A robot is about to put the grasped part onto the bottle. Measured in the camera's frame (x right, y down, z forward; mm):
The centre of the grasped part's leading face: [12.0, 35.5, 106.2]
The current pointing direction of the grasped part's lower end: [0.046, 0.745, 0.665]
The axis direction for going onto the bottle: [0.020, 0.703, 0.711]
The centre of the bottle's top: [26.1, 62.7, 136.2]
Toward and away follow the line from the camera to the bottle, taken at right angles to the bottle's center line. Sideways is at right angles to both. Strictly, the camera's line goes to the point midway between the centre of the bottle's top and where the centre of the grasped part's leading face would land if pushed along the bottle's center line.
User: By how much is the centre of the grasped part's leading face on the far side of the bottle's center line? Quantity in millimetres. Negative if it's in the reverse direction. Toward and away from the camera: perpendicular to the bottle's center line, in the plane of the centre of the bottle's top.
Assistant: -5.8
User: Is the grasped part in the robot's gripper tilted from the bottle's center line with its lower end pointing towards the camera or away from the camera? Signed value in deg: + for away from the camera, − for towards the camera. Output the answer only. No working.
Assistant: -3
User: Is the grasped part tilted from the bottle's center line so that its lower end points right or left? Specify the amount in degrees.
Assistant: right, 3°
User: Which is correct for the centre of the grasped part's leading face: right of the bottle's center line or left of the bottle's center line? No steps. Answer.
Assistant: left
